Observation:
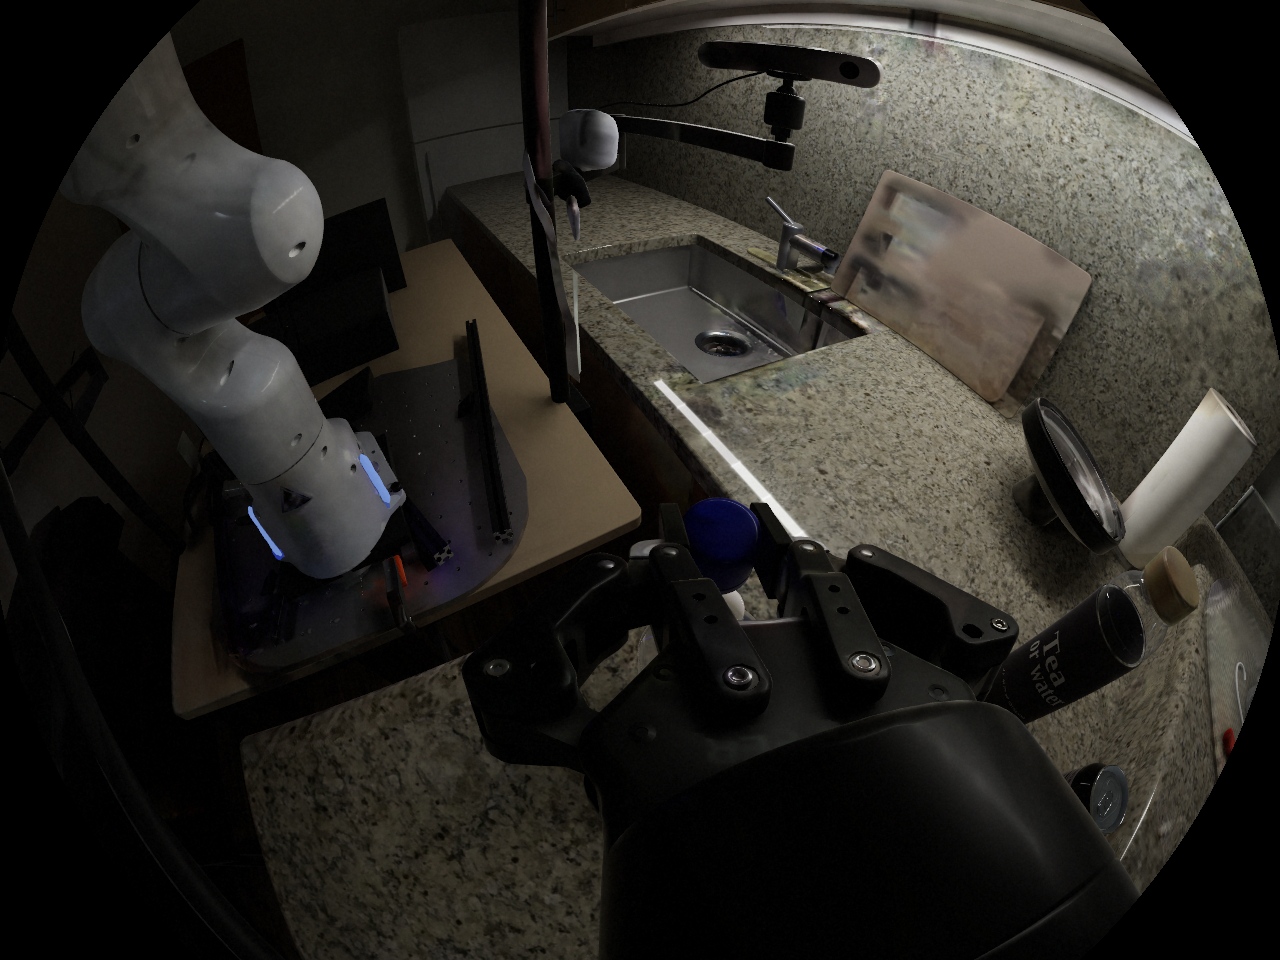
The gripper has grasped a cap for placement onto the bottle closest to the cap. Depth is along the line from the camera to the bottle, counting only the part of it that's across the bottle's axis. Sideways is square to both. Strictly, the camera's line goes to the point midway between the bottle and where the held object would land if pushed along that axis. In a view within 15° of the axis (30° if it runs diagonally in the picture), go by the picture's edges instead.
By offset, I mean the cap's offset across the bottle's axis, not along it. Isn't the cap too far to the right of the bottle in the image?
No
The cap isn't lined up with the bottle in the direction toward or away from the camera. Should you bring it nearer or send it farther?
Nearer
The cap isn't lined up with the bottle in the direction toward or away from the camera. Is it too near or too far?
Too far
